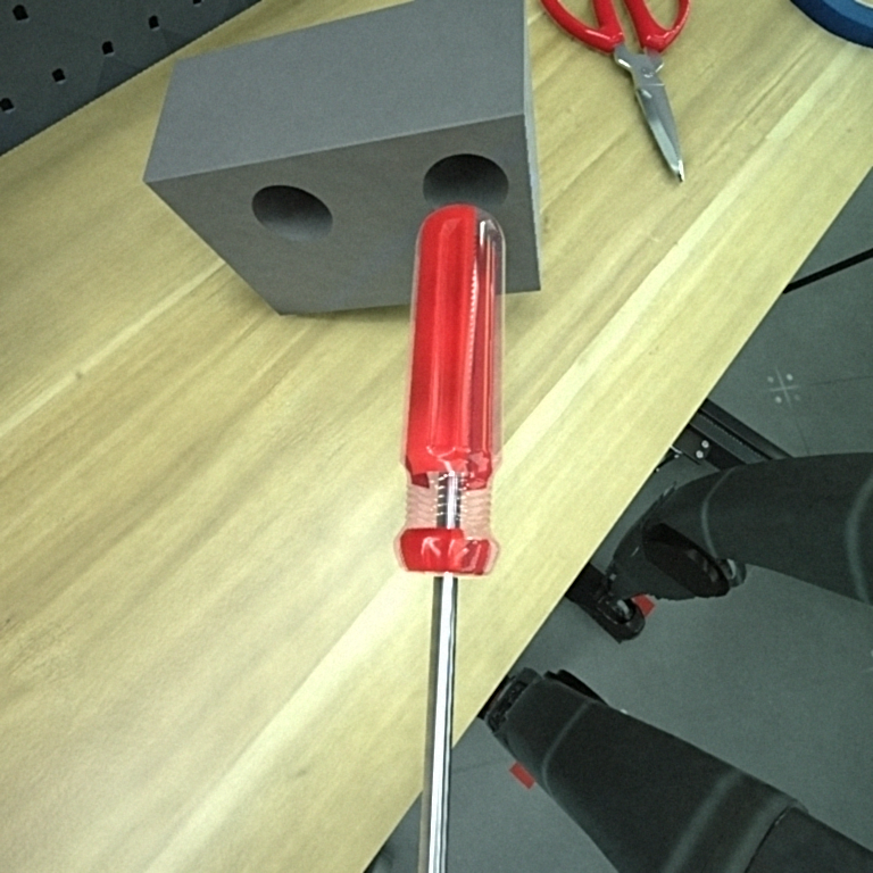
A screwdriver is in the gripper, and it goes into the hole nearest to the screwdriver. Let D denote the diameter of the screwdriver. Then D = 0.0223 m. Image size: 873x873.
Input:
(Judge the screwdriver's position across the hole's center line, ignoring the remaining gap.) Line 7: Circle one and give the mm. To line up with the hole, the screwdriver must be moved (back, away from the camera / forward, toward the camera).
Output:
Back, away from the camera, 7.3 mm
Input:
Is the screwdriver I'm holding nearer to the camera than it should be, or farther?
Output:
It's nearer than it should be.
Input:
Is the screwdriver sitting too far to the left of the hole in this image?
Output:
Yes
